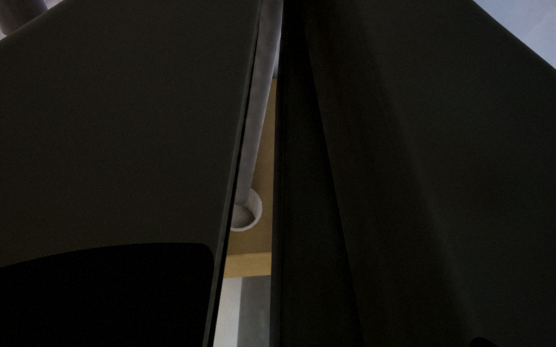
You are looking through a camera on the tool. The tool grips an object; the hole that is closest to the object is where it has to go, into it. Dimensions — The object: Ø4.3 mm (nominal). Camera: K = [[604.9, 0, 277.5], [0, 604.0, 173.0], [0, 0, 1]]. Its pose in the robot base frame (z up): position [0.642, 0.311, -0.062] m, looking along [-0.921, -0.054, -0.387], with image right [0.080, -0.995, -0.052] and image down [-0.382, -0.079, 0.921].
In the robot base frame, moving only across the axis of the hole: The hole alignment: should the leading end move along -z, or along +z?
+z

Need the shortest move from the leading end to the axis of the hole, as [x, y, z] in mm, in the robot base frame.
[0.0, 0.2, 2.3]

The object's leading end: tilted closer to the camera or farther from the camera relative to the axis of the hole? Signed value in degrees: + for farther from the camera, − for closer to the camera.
-1

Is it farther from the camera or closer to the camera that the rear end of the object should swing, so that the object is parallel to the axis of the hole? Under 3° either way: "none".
none

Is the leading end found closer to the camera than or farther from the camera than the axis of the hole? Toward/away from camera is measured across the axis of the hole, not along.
farther

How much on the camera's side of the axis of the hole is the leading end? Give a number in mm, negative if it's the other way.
-2.3
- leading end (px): (239, 196)
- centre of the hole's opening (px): (237, 207)
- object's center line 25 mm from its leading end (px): (246, 148)
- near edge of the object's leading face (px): (238, 205)
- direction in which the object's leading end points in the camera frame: [-0.11, 0.40, 0.91]
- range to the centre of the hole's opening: 13.7 cm
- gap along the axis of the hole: 0.9 mm
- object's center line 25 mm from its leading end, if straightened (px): (244, 150)
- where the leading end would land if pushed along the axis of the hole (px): (239, 197)
